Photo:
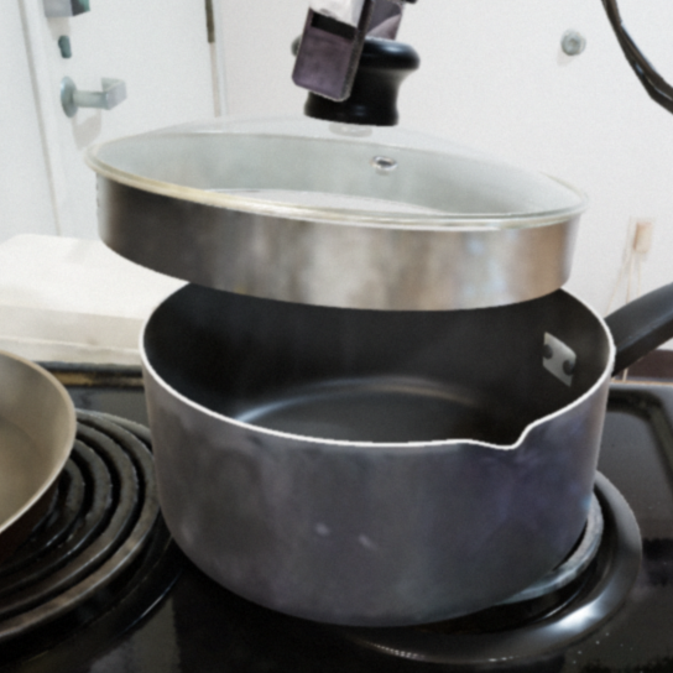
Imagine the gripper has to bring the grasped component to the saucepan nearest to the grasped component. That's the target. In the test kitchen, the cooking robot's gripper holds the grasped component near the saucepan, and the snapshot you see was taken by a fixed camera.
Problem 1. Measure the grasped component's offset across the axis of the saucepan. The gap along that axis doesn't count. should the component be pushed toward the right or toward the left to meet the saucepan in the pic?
toward the right

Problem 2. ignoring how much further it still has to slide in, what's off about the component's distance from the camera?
it's too far

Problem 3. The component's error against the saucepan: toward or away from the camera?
Away

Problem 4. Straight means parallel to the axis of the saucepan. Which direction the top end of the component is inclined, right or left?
It is inclined to the right.

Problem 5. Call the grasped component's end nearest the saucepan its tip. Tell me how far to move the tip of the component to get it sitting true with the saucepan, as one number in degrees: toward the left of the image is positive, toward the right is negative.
-4°

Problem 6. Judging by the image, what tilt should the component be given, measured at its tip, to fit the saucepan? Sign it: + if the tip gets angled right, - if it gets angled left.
4°

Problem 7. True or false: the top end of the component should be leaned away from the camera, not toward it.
False

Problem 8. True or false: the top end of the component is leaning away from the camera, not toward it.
True
